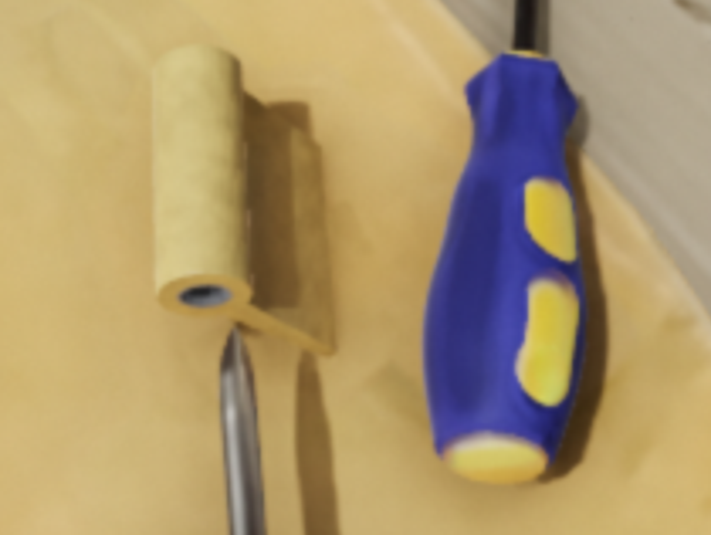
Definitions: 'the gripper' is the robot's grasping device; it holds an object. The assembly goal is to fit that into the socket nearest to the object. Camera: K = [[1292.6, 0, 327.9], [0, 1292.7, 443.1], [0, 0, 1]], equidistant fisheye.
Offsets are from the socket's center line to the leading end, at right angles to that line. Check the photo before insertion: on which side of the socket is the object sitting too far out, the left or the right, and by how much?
The right, 4.7 mm
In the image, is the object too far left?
No
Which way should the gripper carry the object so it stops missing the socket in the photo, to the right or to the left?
It should carry it to the left.
